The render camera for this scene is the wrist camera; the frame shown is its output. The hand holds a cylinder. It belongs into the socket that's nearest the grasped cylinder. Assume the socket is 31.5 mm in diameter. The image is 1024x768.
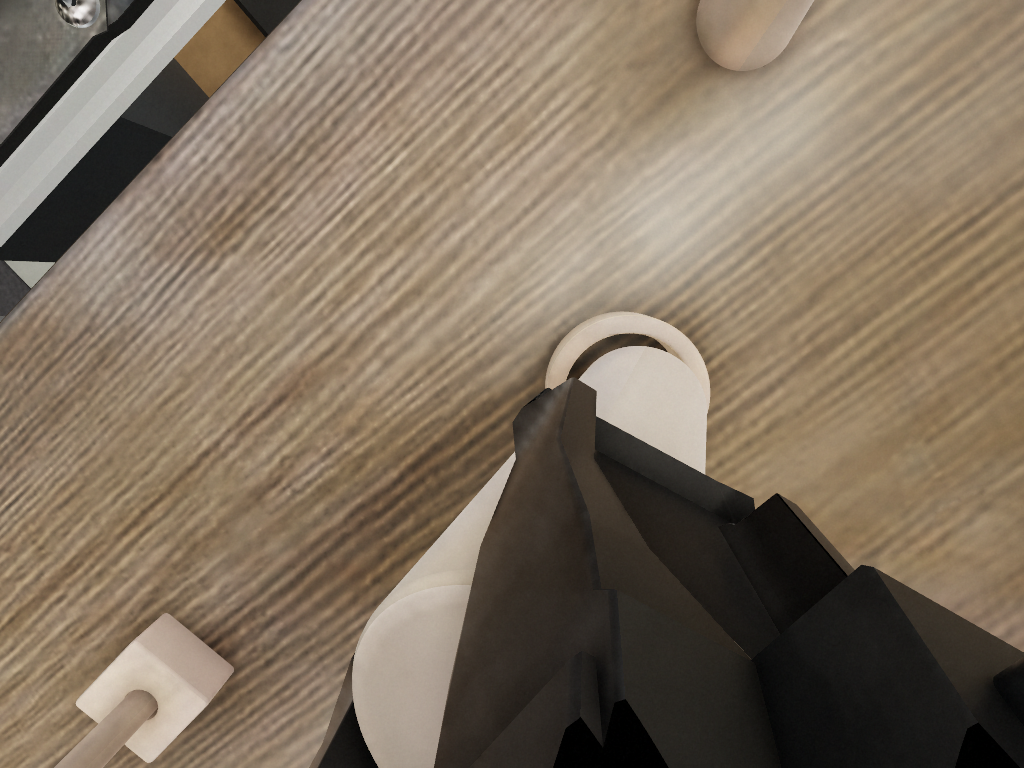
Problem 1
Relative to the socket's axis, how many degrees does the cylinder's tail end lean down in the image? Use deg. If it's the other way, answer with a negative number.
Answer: 5

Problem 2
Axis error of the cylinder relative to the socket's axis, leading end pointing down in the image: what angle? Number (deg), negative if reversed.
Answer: -5

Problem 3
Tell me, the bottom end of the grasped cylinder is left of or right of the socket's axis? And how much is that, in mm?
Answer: 1 mm right

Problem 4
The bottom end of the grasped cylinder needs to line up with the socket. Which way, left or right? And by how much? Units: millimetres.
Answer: 1 mm left

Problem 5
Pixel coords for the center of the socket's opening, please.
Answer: [627, 397]

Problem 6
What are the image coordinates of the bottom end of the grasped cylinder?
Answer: [638, 409]

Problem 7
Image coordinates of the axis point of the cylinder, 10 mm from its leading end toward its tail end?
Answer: [632, 423]

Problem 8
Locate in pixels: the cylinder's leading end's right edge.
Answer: [706, 415]

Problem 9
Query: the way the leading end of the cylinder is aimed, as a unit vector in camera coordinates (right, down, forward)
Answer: [0.33, -0.25, 0.91]

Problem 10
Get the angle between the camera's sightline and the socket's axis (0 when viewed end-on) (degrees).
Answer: 15

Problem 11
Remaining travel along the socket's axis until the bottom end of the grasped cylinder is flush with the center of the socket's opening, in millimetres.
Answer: Unclear from nearly end-on: probably 4 to 19 mm. A side view would settle it.

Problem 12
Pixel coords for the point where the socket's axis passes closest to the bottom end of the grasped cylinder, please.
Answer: [636, 408]
